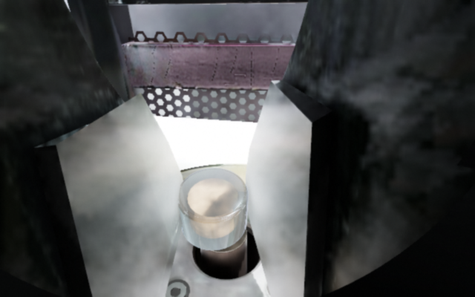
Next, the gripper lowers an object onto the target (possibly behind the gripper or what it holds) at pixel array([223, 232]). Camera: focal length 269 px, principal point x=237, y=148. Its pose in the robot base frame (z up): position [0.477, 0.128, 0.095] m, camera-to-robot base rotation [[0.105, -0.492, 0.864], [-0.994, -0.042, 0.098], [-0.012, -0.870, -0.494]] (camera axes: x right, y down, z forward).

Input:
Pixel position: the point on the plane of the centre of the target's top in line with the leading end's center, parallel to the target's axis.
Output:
x=215, y=229

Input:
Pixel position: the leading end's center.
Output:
x=214, y=221

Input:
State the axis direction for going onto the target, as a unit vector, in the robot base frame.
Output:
[0.00, 0.00, -1.00]

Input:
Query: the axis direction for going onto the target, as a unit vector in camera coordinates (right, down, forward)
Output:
[0.01, 0.87, 0.49]

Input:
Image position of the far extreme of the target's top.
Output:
x=221, y=215

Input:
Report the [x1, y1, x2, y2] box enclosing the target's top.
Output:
[198, 215, 247, 252]

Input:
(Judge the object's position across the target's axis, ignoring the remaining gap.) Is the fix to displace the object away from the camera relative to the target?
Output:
No

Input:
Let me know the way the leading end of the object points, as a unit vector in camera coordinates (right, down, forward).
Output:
[-0.02, 0.77, 0.63]

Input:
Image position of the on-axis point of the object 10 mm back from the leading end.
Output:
x=213, y=204

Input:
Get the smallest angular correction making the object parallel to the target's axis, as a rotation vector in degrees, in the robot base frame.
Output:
[-3, 9, 0]

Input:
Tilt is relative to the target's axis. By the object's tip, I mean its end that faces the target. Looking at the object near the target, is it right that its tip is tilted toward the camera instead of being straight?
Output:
No

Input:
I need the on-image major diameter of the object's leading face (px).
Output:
65

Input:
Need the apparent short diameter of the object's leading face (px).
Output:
54

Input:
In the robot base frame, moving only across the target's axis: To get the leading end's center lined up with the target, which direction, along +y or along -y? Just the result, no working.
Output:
-y

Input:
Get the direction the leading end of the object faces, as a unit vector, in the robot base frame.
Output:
[0.16, 0.05, -0.99]
